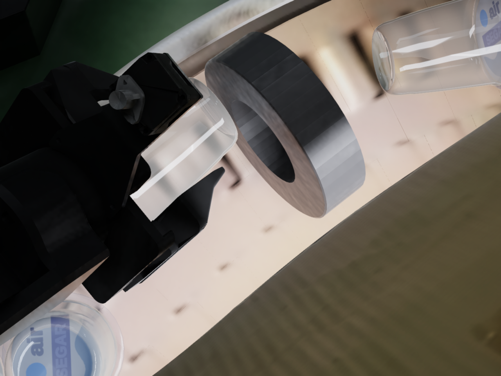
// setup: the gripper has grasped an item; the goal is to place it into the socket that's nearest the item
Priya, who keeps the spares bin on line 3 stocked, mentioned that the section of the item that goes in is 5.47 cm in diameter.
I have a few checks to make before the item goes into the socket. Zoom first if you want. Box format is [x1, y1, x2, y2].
[50, 0, 350, 300]
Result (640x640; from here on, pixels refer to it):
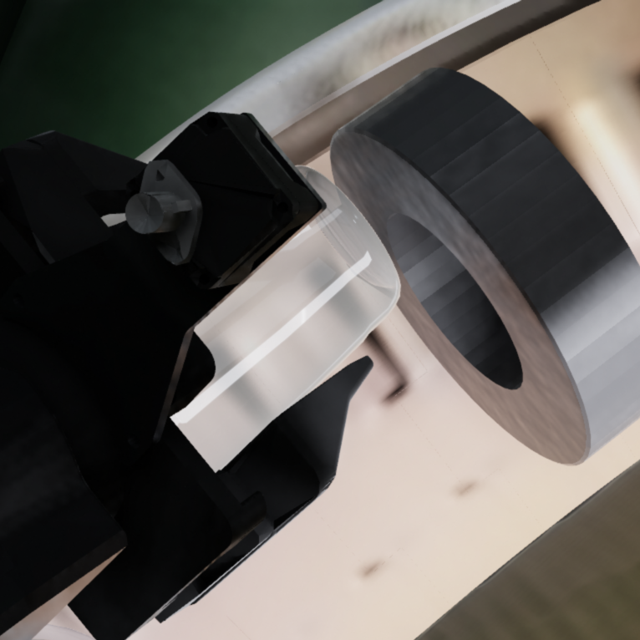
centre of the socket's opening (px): (453, 302)
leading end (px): (351, 229)
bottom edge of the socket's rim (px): (516, 389)
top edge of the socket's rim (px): (390, 215)
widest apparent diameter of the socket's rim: 215 px
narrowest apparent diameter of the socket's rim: 57 px
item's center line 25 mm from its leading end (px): (281, 283)
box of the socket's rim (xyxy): [387, 213, 522, 389]
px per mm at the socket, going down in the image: 3.7
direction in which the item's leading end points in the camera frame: [0.76, -0.62, 0.20]
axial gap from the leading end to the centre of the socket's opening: 5.8 mm
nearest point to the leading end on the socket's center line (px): (436, 315)
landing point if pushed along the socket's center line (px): (367, 218)

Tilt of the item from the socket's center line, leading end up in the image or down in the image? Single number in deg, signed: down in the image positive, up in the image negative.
-2

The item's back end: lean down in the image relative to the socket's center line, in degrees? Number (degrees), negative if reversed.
2

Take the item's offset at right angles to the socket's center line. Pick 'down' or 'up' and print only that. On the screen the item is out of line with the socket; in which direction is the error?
up

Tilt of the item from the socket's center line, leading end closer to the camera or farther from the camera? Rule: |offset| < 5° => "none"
none

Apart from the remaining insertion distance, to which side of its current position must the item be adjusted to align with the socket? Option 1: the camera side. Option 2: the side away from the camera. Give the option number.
1
